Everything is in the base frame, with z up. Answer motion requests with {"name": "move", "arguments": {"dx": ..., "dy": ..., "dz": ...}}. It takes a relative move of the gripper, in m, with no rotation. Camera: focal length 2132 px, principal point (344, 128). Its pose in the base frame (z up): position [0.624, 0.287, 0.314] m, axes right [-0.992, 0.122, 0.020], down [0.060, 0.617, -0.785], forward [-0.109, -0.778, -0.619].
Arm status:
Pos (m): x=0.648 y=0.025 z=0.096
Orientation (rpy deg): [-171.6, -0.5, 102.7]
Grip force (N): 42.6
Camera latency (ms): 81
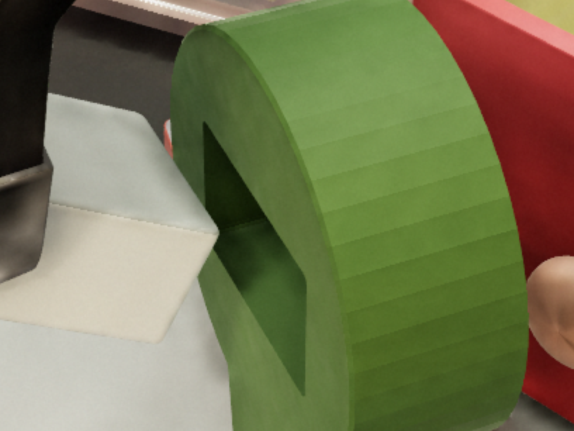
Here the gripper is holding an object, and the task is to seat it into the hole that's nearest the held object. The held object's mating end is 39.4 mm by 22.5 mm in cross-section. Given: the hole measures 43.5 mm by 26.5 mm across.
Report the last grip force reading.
42.6 N
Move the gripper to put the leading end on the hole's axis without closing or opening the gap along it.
{"name": "move", "arguments": {"dx": -0.004, "dy": 0.011, "dz": -0.001}}
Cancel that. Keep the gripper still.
{"name": "move", "arguments": {"dx": 0.000, "dy": 0.000, "dz": 0.000}}
